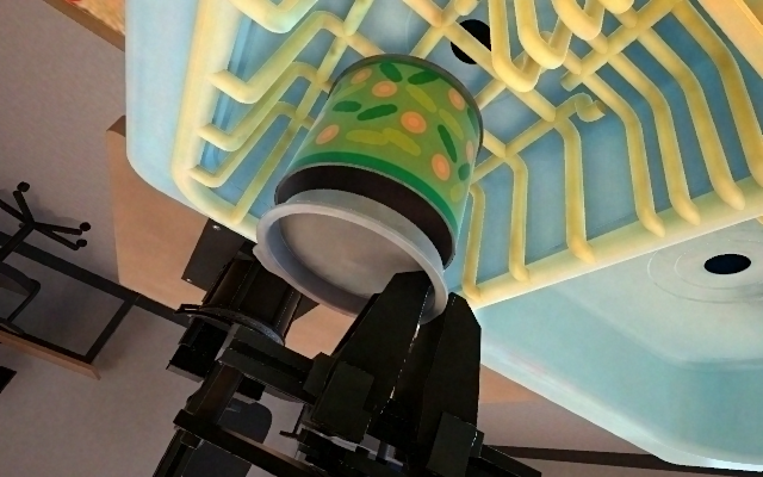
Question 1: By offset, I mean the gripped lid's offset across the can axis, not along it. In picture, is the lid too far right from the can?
Yes
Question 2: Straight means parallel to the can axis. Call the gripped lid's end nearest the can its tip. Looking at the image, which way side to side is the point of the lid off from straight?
Right
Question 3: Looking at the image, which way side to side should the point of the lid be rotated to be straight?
Left
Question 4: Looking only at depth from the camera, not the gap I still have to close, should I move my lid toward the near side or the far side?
Toward the near side.
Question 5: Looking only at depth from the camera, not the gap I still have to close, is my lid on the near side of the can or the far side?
It's on the far side.
